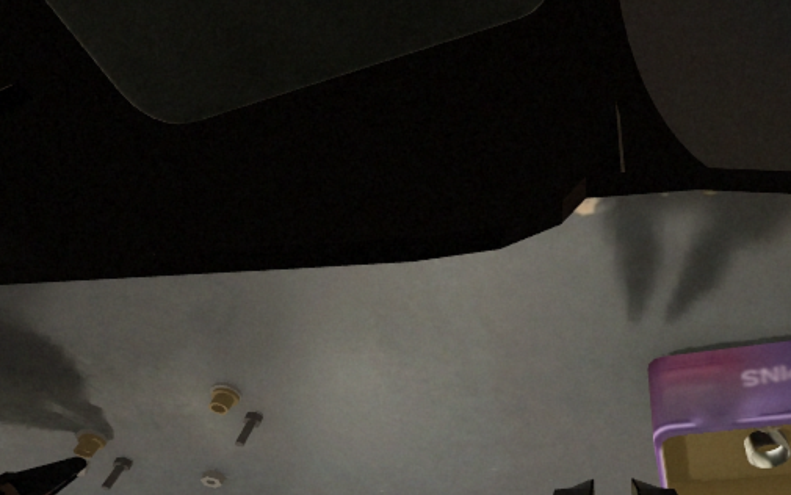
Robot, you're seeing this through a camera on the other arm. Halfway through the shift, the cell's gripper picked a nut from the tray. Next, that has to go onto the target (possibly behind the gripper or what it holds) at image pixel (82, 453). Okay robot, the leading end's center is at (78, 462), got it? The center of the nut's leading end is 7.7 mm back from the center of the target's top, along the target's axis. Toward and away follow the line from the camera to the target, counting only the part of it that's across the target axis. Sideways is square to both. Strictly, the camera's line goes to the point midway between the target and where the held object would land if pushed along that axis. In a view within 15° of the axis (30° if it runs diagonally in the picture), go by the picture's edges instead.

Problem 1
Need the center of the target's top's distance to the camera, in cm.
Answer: 46.1 cm

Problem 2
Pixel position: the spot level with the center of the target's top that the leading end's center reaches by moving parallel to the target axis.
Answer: (87, 451)

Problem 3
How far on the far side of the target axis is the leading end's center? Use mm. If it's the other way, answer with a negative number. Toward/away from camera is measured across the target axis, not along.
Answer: -4.8

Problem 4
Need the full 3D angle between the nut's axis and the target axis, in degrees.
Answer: 5.0
